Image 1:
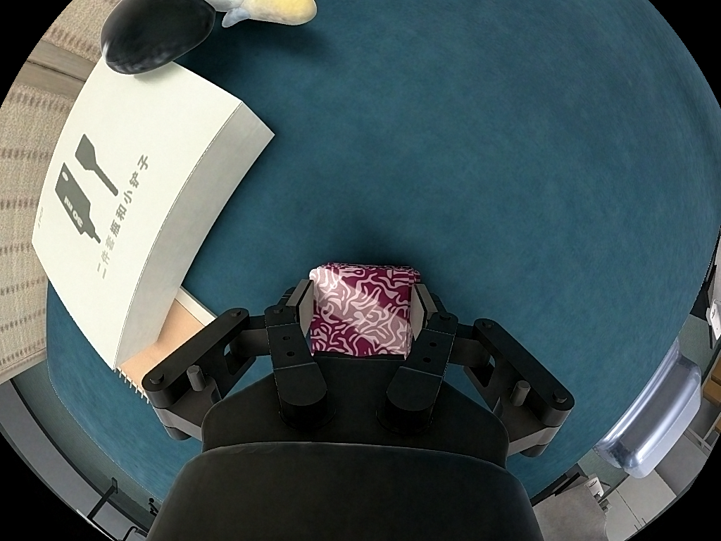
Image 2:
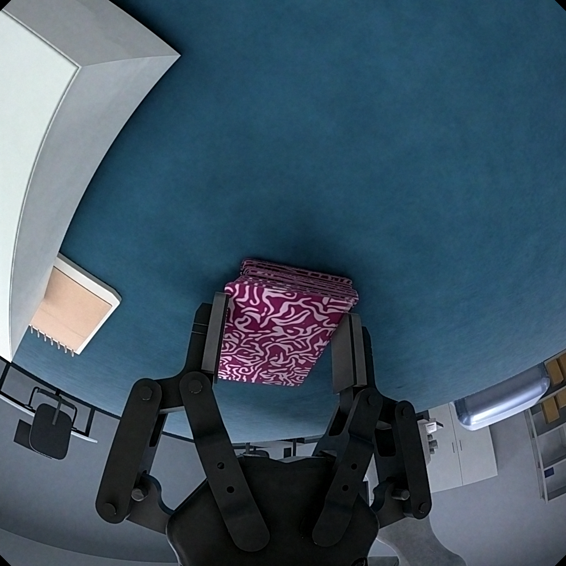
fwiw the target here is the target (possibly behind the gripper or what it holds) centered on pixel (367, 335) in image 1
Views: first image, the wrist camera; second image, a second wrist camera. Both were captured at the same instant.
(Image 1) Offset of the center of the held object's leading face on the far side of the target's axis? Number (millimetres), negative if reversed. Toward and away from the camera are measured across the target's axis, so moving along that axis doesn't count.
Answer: -0.6
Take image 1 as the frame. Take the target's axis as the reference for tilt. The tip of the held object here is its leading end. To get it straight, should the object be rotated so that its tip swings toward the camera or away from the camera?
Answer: Toward the camera
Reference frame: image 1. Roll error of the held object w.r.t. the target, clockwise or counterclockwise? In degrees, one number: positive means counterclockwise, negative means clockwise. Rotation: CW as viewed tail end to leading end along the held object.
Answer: 1
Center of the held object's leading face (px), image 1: [362, 339]
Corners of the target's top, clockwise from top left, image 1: [324, 263], [421, 271], [403, 393], [320, 387]
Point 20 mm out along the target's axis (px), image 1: [366, 351]
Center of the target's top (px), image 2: [280, 333]
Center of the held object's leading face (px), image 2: [276, 341]
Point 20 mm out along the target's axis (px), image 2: [280, 364]
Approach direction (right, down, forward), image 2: [0.02, -0.74, 0.67]
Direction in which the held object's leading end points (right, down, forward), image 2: [-0.02, -0.66, 0.75]
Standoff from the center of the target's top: 6.3 mm
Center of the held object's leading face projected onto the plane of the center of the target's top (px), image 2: [276, 332]
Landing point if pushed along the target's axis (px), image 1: [362, 334]
